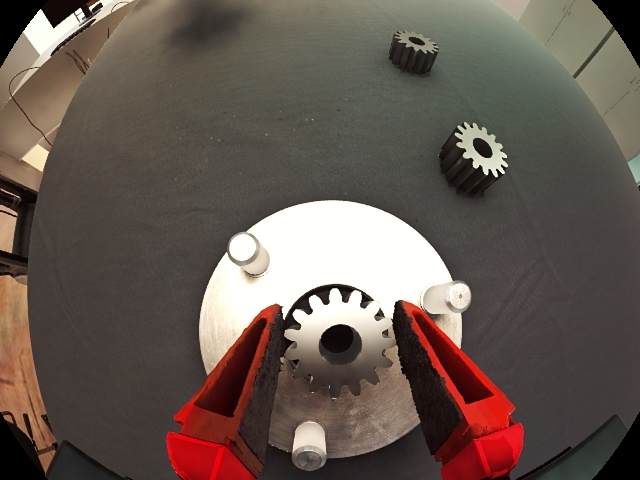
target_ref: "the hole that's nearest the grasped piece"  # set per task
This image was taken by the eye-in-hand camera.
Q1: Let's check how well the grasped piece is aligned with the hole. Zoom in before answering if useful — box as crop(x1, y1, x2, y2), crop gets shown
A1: crop(230, 260, 430, 460)
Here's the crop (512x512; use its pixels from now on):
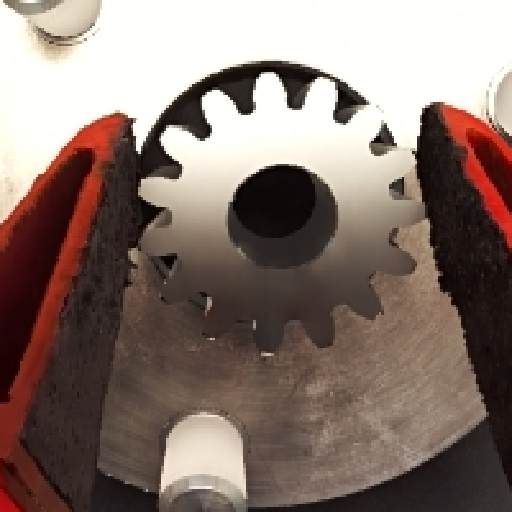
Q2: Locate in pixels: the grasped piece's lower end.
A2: [273, 197]
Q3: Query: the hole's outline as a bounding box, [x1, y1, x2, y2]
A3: [134, 60, 402, 323]
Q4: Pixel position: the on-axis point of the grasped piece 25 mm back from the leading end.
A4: [282, 217]
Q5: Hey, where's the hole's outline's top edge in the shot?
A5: [270, 60]
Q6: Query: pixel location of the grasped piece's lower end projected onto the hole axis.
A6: [272, 196]
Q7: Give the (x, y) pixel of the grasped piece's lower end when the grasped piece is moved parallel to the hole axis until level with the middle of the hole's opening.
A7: [272, 195]
